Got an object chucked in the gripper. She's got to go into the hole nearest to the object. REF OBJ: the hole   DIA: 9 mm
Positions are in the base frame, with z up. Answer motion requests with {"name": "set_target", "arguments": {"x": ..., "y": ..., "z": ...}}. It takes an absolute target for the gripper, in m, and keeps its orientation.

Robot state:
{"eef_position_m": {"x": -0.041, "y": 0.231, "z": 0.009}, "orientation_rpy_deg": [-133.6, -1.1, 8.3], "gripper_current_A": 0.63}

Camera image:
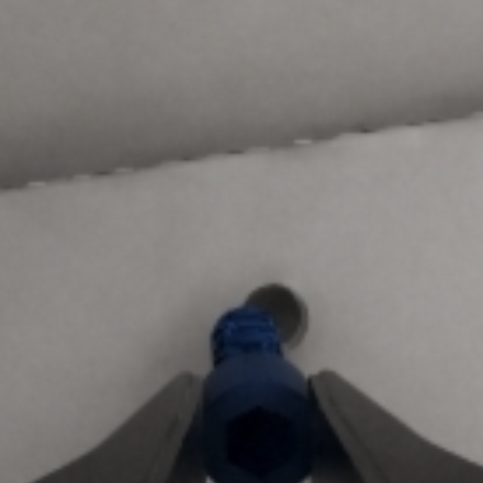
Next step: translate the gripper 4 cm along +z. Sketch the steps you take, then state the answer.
Now at {"x": -0.041, "y": 0.231, "z": 0.009}
Move by {"x": 0.000, "y": 0.000, "z": 0.040}
x: -0.041 + 0.000 = -0.041
y: 0.231 + 0.000 = 0.231
z: 0.009 + 0.040 = 0.049
=> {"name": "set_target", "arguments": {"x": -0.041, "y": 0.231, "z": 0.049}}
